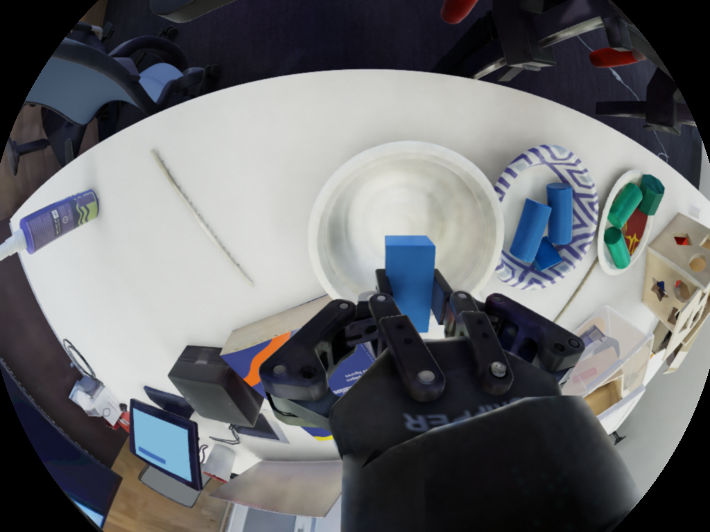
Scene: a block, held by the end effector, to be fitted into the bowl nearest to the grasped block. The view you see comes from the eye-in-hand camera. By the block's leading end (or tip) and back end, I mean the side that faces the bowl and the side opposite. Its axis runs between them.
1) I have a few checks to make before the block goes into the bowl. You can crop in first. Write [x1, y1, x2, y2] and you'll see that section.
[240, 80, 560, 400]
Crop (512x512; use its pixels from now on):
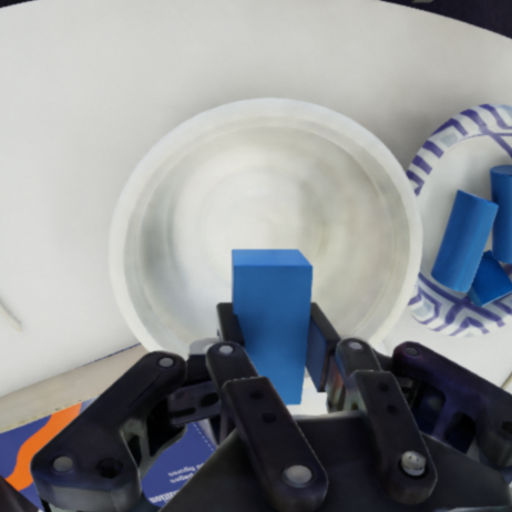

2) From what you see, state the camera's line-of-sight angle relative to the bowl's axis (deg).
24°

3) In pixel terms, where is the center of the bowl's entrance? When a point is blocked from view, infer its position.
(272, 268)

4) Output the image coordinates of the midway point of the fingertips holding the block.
(265, 321)

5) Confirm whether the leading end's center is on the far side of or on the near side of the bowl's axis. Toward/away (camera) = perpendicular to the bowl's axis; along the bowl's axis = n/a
Far side

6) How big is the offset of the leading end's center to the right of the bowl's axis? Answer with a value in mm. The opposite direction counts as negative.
-9.5

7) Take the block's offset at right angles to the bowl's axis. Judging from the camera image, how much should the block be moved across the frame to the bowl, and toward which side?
9.5 mm toward the right

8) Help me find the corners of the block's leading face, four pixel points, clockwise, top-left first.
(231, 248), (298, 248), (290, 371), (230, 371)

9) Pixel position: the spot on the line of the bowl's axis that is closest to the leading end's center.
(276, 280)

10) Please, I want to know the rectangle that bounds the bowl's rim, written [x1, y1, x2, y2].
[125, 117, 407, 385]

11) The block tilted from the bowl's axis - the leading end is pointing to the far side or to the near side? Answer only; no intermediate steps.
Far side

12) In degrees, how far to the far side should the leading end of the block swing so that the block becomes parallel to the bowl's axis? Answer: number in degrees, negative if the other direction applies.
-8

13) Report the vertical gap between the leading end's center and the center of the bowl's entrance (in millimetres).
14.1 mm

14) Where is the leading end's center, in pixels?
(263, 313)

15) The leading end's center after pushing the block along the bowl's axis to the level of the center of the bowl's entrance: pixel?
(260, 299)

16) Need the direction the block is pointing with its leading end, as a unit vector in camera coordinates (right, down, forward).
[0.09, -0.32, 0.94]
